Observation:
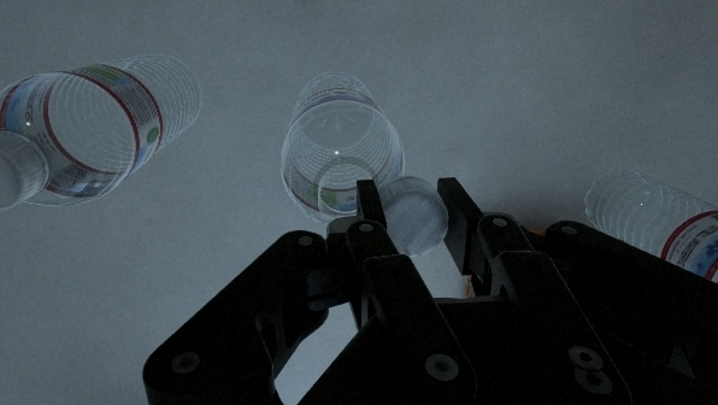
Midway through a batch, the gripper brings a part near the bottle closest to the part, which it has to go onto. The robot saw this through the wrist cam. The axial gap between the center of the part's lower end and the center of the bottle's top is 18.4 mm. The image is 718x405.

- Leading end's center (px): [405, 208]
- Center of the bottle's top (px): [346, 189]
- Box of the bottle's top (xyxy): [312, 157, 380, 220]
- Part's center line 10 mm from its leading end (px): [410, 219]
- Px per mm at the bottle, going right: 2.3
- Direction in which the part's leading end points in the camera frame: [-0.05, -0.35, 0.93]
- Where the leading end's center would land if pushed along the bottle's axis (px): [398, 191]
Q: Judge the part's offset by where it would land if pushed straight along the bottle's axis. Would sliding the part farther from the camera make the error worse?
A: Yes
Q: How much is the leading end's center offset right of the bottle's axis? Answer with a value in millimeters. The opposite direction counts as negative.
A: 21.6
